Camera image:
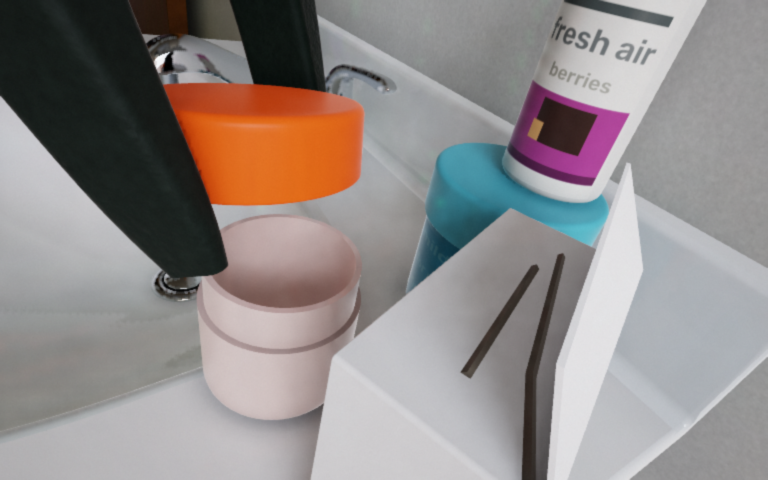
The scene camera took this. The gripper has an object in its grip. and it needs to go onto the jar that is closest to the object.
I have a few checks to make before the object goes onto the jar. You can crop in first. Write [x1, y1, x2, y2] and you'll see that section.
[10, 10, 460, 460]
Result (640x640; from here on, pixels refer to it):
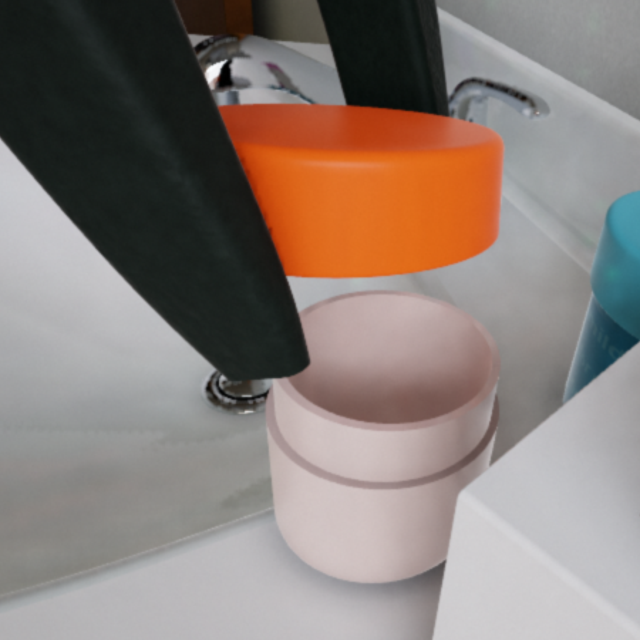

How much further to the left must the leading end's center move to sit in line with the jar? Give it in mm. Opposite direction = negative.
-9.5

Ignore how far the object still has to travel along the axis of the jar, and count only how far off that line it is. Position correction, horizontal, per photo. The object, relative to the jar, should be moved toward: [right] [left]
Right

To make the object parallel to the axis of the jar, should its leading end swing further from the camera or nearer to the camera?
further

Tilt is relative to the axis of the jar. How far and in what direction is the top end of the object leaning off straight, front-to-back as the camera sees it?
11° away from the camera

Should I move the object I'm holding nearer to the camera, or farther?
I should move it farther.

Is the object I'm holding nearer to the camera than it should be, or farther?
It's nearer than it should be.

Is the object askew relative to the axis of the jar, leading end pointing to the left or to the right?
right

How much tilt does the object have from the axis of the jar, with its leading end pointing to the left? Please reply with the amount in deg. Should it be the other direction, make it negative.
-4

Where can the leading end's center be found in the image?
x=347, y=224

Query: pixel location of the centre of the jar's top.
x=391, y=350

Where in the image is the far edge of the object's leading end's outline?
x=355, y=188

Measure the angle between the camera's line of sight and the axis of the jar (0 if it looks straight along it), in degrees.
52

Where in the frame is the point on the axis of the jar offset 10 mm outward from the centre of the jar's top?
x=393, y=314

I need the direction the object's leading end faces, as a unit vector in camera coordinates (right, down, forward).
[-0.08, 0.90, 0.43]

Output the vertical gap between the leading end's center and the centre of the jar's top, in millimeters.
34.8

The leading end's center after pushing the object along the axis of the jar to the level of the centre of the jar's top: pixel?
x=345, y=370

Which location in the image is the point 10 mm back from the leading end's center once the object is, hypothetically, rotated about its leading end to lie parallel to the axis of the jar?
x=348, y=171
